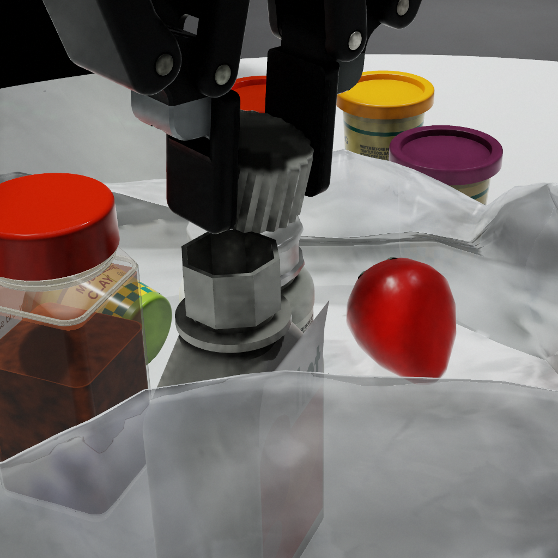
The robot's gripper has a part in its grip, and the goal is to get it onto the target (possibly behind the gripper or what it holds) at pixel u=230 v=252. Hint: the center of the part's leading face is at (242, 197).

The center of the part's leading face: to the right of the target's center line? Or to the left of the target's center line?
Right
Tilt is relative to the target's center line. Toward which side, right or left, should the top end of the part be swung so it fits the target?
left
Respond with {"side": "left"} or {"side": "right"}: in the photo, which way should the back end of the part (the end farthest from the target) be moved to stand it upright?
{"side": "left"}
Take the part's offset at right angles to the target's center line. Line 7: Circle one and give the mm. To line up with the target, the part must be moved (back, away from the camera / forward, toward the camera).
Forward, toward the camera, 15.6 mm
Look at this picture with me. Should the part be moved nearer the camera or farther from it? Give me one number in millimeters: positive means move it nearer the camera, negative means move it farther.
+15.6 mm
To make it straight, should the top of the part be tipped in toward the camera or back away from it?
It should be tipped 7 degrees back away from the camera.
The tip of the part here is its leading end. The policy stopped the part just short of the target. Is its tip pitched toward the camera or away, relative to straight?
Its tip is pitched away from the camera.
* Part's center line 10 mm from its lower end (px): (248, 167)
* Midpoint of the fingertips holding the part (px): (248, 202)
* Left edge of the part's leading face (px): (182, 189)
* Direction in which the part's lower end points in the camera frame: [-0.19, 0.78, 0.60]
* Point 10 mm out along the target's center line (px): (228, 219)
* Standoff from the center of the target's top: 8.4 mm
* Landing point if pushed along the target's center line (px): (243, 224)
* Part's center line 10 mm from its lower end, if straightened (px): (241, 164)
